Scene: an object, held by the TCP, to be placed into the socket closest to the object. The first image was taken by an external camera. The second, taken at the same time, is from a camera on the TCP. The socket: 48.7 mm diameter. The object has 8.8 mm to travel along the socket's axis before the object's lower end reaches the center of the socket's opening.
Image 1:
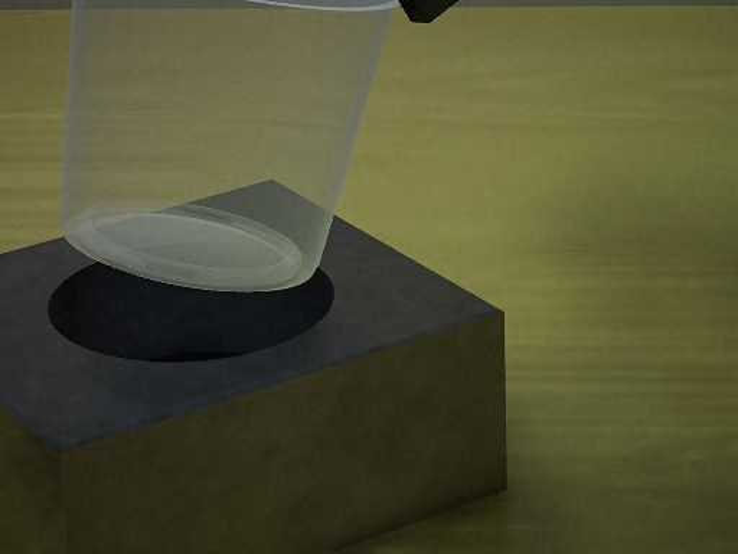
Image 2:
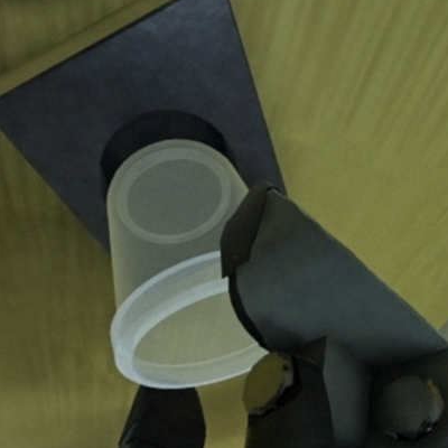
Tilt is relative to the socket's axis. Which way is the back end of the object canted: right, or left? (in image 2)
It's canted right.
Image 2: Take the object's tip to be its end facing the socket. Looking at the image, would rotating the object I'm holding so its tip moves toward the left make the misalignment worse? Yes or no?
Yes
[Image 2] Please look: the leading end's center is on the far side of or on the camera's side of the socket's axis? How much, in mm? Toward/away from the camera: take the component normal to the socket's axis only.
0 mm
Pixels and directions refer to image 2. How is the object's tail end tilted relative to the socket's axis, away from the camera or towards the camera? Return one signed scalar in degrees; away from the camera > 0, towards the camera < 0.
14
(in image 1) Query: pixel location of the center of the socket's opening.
(191, 298)
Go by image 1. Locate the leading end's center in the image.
(187, 252)
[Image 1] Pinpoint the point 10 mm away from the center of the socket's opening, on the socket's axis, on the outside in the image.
(187, 245)
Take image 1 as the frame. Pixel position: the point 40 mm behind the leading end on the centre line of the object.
(228, 22)
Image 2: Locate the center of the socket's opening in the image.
(172, 186)
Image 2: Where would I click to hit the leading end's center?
(174, 197)
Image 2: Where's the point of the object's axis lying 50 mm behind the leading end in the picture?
(218, 319)
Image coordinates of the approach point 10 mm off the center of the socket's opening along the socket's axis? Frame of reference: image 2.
(176, 199)
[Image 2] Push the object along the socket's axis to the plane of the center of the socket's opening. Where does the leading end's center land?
(171, 185)
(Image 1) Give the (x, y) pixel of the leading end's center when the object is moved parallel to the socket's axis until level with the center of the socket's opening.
(190, 300)
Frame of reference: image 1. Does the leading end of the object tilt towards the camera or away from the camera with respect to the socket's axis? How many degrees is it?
Towards, 6°
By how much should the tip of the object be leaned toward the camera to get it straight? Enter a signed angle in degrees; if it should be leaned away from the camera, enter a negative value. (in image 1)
-6°
